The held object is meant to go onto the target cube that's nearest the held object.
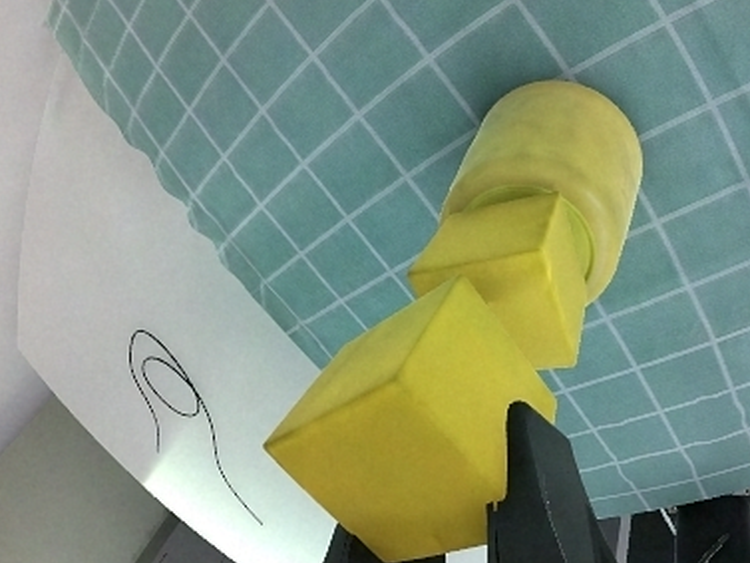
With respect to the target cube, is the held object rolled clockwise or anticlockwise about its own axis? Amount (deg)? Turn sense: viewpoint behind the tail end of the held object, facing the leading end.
18.5° anticlockwise
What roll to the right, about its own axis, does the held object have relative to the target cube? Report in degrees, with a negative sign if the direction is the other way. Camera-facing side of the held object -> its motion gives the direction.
-18.5
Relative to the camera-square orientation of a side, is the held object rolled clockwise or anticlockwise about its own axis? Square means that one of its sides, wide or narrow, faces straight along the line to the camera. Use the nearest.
Clockwise
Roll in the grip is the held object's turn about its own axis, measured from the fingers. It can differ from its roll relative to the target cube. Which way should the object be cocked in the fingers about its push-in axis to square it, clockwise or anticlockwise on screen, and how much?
clockwise, 2.3°
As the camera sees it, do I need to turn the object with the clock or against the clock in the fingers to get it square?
with
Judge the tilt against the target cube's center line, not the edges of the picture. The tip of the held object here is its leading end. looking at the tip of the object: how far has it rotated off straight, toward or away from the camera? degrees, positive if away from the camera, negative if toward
+9.5°
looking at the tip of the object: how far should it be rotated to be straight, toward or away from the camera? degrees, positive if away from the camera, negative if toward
-9.5°
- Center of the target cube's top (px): [492, 322]
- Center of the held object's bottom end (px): [447, 373]
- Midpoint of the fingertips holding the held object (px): [461, 450]
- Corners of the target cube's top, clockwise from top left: [403, 273], [541, 248], [577, 368], [453, 378]
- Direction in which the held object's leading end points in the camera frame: [0.24, -0.44, 0.86]
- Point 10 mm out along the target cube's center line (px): [481, 348]
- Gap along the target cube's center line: 20.6 mm
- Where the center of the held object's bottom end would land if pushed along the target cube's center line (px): [473, 316]
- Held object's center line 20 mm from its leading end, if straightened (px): [413, 444]
